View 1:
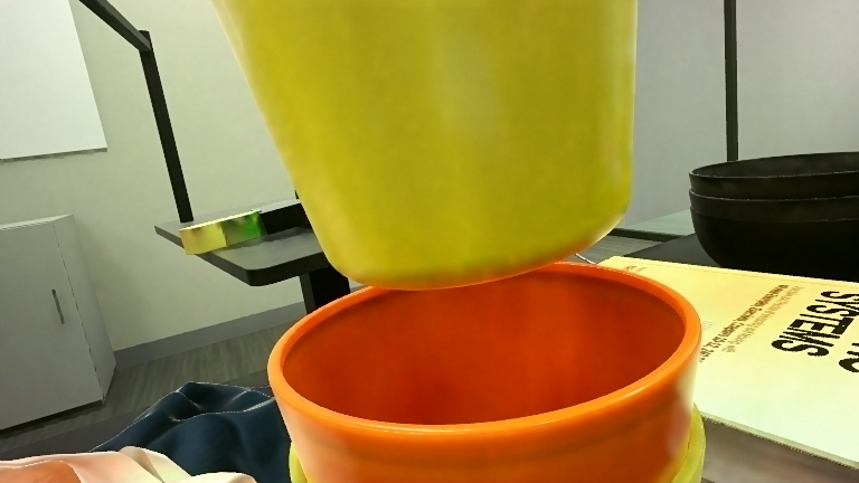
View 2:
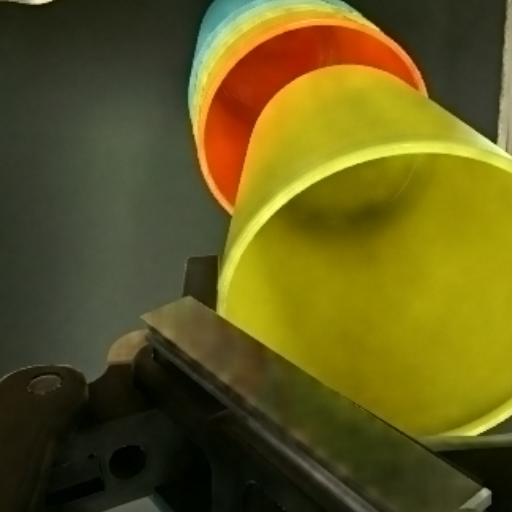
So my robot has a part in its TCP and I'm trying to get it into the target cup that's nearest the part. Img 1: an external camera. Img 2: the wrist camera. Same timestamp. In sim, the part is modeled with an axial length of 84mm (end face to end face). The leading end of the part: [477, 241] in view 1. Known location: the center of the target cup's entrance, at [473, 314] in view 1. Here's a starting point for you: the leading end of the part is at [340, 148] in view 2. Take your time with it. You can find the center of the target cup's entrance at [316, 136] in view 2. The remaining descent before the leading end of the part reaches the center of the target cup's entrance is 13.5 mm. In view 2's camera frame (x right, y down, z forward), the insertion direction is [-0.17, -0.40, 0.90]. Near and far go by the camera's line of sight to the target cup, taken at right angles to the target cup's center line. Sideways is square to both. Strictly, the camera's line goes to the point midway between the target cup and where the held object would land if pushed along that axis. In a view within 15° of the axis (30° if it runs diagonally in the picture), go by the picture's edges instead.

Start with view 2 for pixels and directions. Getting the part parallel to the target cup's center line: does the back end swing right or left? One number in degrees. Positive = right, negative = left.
5
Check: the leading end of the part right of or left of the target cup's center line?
right
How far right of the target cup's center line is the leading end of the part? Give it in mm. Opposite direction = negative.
4
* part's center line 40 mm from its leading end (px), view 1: [432, 26]
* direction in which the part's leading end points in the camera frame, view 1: [0.22, 0.94, 0.25]
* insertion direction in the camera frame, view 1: [0.14, 0.97, 0.20]
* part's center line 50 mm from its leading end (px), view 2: [371, 231]
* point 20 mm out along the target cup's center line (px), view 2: [331, 162]
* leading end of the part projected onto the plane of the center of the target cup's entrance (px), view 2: [329, 131]
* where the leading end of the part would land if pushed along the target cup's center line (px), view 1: [485, 306]
